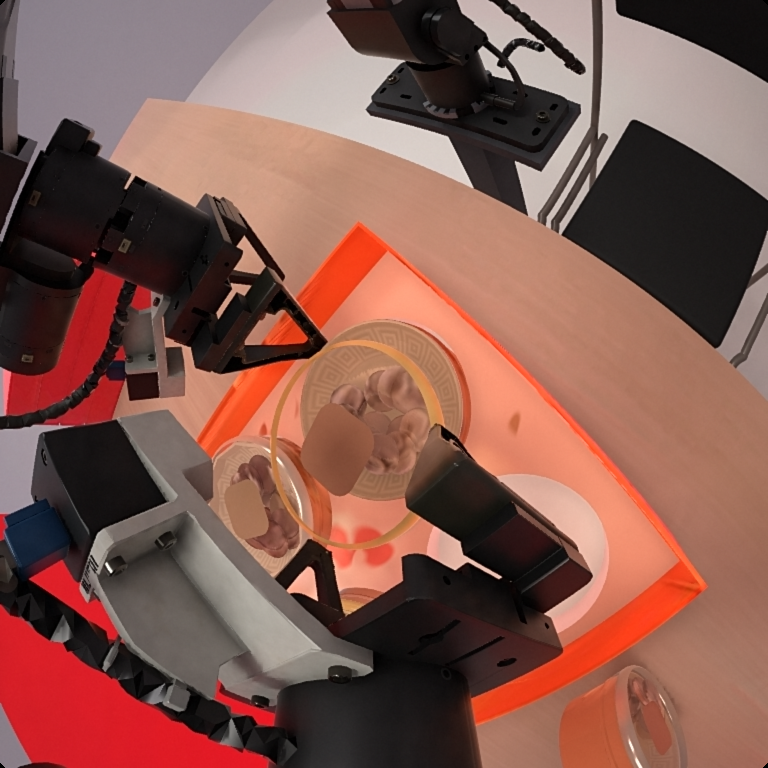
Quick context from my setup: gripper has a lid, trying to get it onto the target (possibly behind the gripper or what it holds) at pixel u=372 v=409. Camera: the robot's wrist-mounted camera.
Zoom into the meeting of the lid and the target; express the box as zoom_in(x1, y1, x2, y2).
zoom_in(110, 150, 560, 600)
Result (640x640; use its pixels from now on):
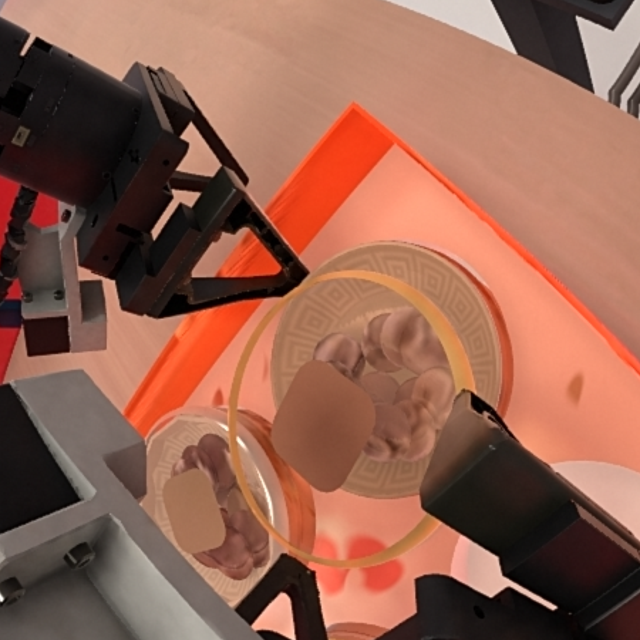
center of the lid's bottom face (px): [347, 419]
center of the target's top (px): [372, 369]
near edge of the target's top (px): [501, 359]
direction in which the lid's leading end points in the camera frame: [0.52, 0.18, 0.84]
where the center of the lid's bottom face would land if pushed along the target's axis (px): [366, 416]
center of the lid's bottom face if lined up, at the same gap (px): [353, 368]

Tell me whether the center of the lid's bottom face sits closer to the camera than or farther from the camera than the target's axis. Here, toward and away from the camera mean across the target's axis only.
farther

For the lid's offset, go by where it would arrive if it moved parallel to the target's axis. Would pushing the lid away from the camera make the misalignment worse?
Yes

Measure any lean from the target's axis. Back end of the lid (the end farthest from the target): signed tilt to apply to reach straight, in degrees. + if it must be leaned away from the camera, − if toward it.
-5°

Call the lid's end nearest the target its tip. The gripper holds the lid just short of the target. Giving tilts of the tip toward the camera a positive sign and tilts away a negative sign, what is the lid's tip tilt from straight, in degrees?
+5°

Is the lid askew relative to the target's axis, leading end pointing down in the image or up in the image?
down

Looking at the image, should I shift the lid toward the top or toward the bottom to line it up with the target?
Shift it toward the top of the image.

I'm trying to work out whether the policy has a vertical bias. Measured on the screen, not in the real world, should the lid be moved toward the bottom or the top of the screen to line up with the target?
Top
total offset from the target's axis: 19.8 mm
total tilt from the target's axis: 8°
